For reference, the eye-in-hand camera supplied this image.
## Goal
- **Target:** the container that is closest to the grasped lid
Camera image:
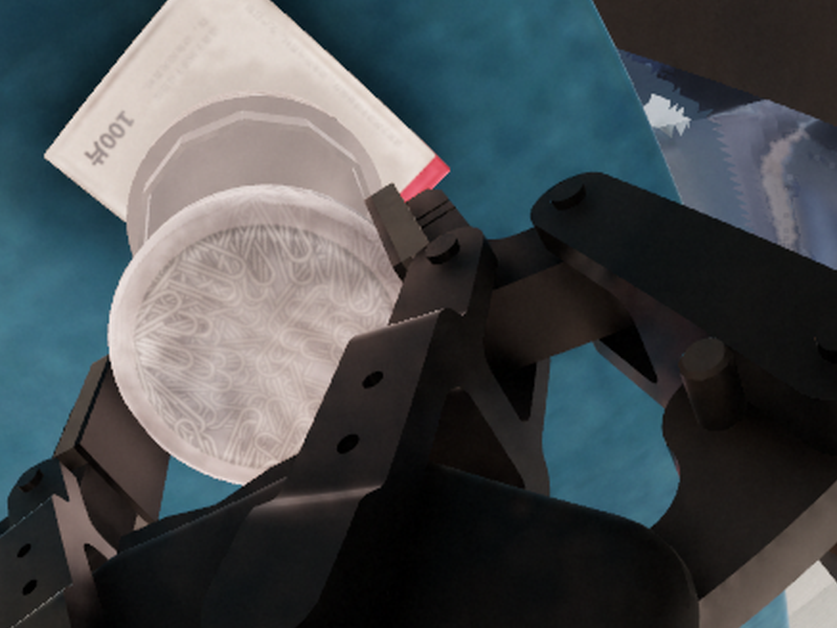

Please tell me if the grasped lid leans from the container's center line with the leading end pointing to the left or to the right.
right
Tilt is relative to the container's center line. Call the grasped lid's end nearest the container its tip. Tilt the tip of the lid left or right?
Left
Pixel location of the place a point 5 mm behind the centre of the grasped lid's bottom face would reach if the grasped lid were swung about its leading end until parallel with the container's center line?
x=271, y=349
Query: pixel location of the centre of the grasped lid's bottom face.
x=270, y=336
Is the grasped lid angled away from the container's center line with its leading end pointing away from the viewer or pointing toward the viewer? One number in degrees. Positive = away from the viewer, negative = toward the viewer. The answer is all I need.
9
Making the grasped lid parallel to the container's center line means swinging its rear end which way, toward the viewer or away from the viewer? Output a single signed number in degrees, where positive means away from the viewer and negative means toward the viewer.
9
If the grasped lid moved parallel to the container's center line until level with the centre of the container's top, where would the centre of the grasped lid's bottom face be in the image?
x=263, y=281
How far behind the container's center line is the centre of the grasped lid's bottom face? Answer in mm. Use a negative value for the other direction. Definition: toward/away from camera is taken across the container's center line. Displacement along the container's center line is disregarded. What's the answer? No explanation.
11.1
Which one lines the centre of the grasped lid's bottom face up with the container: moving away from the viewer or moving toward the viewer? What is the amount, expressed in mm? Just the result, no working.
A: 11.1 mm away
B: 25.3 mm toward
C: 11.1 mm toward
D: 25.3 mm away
C
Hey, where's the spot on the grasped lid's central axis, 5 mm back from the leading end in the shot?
x=268, y=346
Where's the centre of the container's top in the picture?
x=259, y=238
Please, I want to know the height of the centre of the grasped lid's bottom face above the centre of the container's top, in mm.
24.6
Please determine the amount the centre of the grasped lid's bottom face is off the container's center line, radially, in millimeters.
11.1
